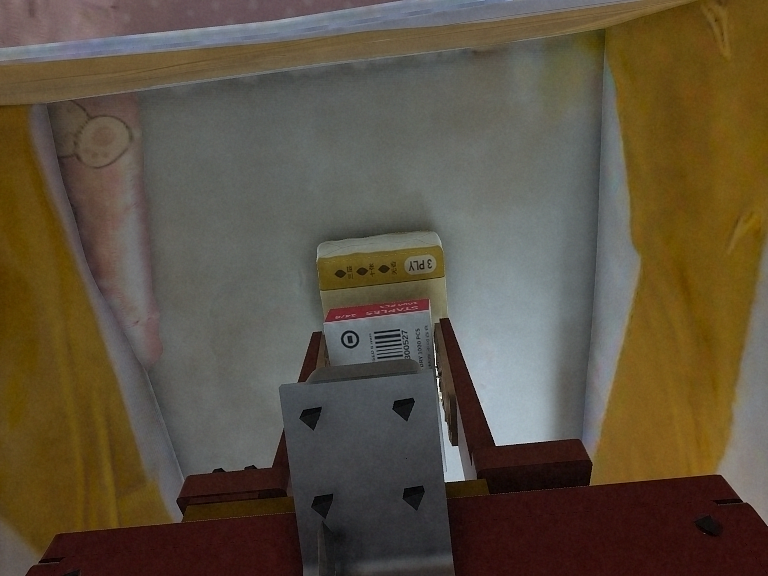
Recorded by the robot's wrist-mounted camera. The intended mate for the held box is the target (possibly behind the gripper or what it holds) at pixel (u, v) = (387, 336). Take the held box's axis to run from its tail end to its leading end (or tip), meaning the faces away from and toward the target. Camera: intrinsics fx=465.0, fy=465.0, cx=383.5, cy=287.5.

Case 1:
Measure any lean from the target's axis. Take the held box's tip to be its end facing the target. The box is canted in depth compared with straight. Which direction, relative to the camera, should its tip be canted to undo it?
Toward the camera
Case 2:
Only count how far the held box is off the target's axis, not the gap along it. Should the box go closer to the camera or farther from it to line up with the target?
Closer
